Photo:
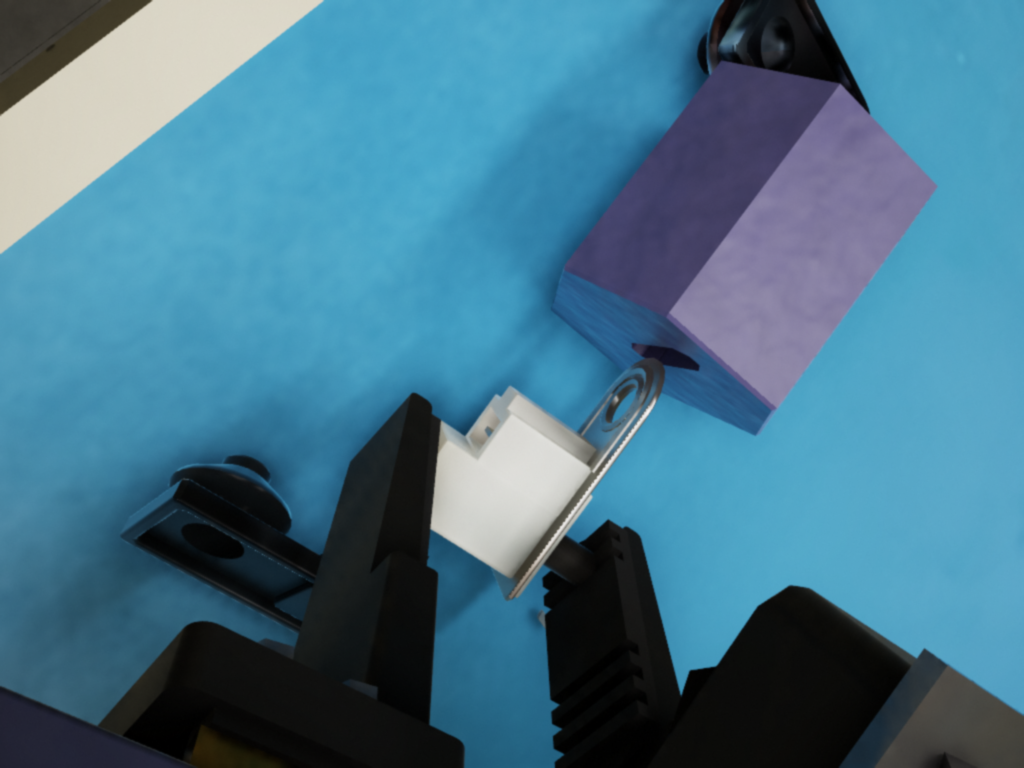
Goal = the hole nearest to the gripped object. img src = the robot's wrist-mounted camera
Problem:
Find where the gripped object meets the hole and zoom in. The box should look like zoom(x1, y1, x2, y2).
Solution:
zoom(370, 280, 760, 670)
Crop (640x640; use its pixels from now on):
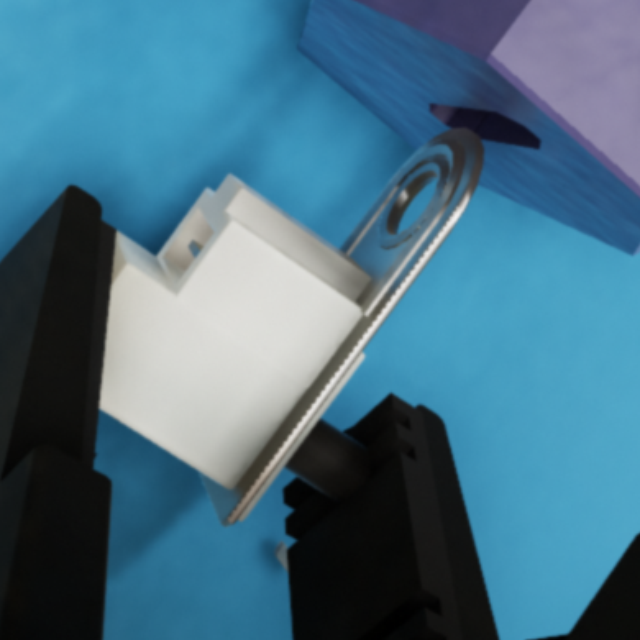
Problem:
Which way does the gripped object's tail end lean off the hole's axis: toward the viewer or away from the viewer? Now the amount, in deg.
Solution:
away, 9°
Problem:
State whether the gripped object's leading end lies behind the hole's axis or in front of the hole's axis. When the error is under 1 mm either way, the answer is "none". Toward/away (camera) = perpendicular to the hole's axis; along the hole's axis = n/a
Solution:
behind
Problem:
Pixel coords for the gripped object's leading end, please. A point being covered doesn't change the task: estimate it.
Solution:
(472, 131)
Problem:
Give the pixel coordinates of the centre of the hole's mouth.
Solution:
(481, 125)
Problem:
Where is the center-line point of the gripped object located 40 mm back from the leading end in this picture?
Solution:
(213, 481)
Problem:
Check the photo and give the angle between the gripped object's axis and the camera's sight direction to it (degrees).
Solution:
87°
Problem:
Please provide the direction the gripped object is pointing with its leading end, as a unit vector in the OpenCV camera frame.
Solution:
[0.59, -0.81, -0.07]
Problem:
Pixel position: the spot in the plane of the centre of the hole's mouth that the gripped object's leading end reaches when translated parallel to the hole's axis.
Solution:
(475, 128)
